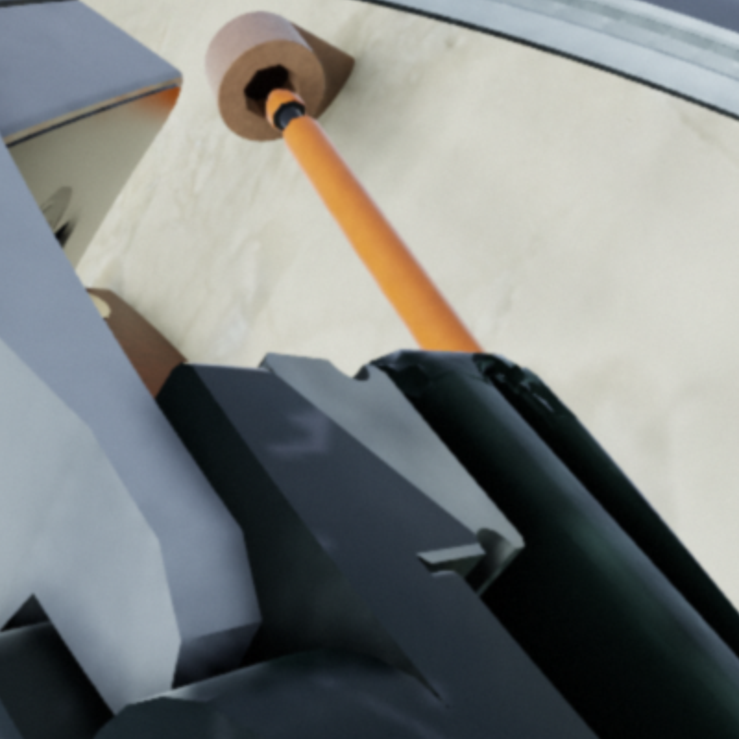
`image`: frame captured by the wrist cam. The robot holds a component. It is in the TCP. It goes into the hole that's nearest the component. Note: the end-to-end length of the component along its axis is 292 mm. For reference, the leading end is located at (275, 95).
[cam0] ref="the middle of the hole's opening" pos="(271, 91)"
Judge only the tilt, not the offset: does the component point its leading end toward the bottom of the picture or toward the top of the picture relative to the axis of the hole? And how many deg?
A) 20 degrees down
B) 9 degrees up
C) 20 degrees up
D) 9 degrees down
B
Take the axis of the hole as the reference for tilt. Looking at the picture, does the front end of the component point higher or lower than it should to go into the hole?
higher
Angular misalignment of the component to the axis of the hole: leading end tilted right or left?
Left
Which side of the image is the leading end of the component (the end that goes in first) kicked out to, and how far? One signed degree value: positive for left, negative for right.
3°
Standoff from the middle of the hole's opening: 3.9 mm
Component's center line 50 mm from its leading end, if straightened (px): (310, 157)
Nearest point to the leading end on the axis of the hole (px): (274, 95)
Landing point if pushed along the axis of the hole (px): (272, 91)
